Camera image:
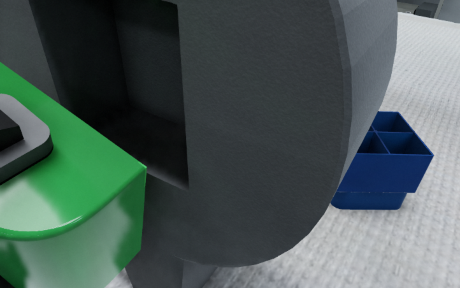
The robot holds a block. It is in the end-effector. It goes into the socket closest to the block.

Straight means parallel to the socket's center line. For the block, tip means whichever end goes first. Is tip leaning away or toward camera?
toward
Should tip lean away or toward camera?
away
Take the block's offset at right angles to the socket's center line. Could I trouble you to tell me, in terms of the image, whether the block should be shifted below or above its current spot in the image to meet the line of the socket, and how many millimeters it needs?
Above, 19 mm
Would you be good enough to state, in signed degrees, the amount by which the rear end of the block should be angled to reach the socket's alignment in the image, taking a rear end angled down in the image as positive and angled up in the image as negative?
-5.4°
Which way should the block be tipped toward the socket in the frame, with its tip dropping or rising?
dropping
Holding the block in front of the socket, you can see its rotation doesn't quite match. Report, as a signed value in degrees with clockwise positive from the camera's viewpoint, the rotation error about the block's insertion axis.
+18.2 degrees
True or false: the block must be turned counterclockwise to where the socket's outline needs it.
True
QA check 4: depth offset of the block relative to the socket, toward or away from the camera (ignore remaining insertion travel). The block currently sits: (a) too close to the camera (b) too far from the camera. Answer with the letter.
b
